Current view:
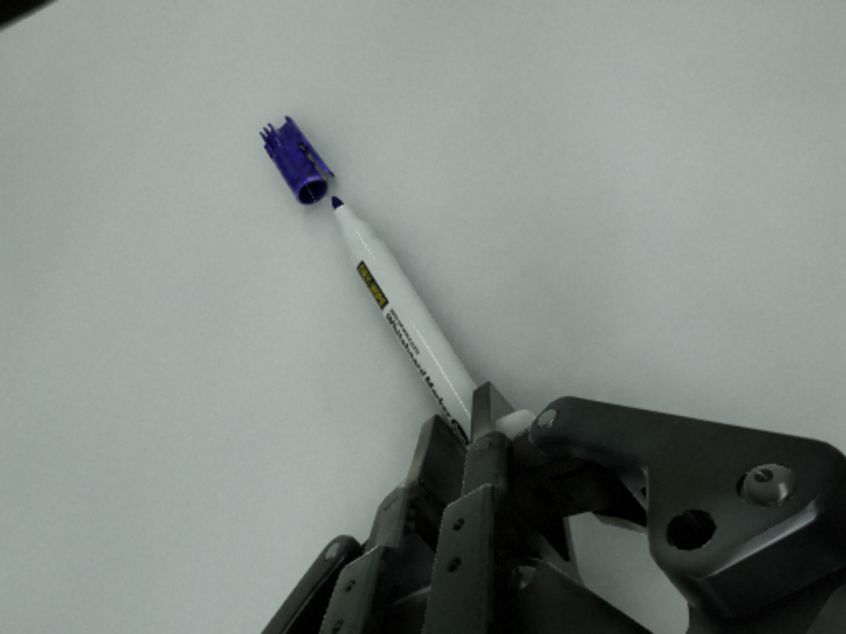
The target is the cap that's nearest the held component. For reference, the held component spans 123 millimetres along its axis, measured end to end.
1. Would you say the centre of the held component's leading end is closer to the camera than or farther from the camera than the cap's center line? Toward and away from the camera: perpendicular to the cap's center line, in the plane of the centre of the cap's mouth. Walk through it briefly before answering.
Leading end at (332, 197), cap at (312, 192)
Gap along the axis ≈ 12.5 mm
Pushed straight in, it lands at (319, 176)
Its miss has a component of 10.0 px closer to the camera
Scale that way ≈ 1.57 px/mm
Offset = 10.0 / 1.57 = 6.4 mm
Answer: Closer
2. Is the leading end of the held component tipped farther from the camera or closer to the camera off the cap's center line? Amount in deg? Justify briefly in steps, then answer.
Leading end at (332, 197)
50 mm back along its center line: (394, 294)
If it were straight, that would be at (394, 290)
The difference has a component of 3.2 px farther from the camera
At about 1.03 px/mm, that's 3.2 / 1.03 = 3.1 mm
Its back end leans asin(3.1 / 50) = 4° that way, so its leading end points closer to the camera
Answer: 4 degrees closer
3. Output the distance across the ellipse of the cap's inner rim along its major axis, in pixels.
31
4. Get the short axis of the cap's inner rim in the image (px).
20
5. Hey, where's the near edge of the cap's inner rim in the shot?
(306, 183)
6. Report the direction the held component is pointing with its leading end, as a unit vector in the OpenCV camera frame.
[-0.52, -0.81, 0.26]
